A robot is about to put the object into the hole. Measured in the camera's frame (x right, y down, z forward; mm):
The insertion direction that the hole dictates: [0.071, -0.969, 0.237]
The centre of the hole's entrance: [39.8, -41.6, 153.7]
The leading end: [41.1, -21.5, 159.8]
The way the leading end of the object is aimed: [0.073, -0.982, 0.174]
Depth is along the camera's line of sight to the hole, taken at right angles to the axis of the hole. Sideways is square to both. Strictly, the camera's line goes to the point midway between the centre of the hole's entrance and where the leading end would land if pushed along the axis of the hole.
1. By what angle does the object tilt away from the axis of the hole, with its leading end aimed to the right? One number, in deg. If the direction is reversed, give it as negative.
1
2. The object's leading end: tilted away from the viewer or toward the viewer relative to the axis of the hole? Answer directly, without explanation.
Toward
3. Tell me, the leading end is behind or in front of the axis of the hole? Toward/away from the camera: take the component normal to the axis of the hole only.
Behind
